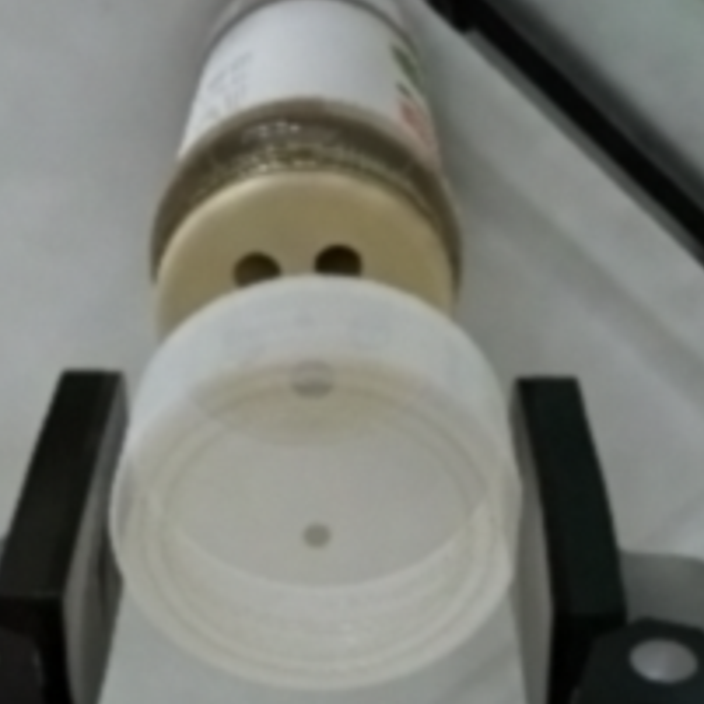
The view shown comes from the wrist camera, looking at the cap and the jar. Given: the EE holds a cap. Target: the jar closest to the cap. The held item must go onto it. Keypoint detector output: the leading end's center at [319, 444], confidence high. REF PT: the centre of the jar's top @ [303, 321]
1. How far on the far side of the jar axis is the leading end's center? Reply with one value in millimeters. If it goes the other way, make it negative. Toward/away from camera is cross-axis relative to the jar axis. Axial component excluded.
+4.4
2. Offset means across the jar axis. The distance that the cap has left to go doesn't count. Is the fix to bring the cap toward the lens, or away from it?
Toward the lens, 4.4 mm.
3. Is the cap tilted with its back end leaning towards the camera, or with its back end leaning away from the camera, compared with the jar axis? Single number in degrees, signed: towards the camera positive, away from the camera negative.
-1
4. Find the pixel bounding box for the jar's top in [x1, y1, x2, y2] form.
[151, 180, 453, 450]
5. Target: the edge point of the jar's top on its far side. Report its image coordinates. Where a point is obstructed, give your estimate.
[298, 451]
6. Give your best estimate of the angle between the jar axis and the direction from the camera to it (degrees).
27°
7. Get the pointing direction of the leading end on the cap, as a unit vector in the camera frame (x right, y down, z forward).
[0.02, -0.47, 0.88]
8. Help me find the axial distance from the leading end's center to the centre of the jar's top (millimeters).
22.6 mm
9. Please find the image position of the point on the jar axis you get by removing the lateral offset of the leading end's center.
[298, 410]
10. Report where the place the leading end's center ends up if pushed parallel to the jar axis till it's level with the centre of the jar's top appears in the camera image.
[322, 351]
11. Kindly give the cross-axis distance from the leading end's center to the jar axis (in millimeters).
5.1 mm
